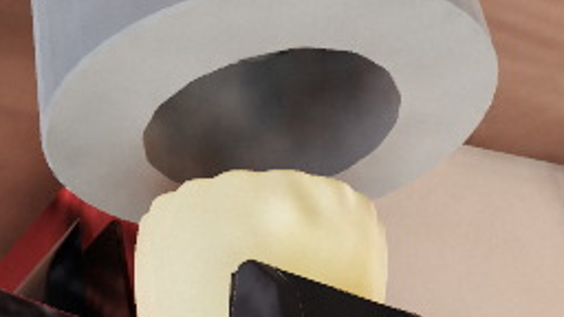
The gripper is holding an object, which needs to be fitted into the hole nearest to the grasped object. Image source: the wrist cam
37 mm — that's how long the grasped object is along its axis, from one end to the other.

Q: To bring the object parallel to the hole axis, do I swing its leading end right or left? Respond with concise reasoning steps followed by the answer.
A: Leading end at [265, 226]
10 mm back along its center line: [262, 299]
If it were straight, that would be at [278, 299]
The difference has a component of 15.9 px left
At about 8.24 px/mm, that's 15.9 / 8.24 = 1.9 mm
Its back end leans asin(1.9 / 10) = 11° that way, so its leading end points right
Final answer: Left

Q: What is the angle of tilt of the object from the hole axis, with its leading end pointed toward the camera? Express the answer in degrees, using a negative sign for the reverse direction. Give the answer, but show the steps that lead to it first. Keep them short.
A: Leading end at [265, 226]
10 mm back along its center line: [262, 299]
If it were straight, that would be at [278, 299]
The difference has a component of 1.1 px toward the camera
At about 3.21 px/mm, that's 1.1 / 3.21 = 0.3 mm
Its back end leans asin(0.3 / 10) = 2° that way, so its leading end points away from the camera
Final answer: -2

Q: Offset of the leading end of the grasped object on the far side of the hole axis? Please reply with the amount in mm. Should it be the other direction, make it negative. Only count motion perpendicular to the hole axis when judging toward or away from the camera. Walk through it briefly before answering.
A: Leading end at [265, 226], hole at [275, 127]
Gap along the axis ≈ 8.8 mm
Pushed straight in, it lands at [254, 166]
Its miss has a component of 34.8 px away from the camera
Scale that way ≈ 3.95 px/mm
Offset = 34.8 / 3.95 = 8.8 mm
Final answer: 8.8

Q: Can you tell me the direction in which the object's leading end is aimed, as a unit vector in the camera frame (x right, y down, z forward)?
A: [0.01, -0.84, 0.54]

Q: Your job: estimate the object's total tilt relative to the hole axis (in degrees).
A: 11 degrees

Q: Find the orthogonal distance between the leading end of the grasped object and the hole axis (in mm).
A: 9.5 mm
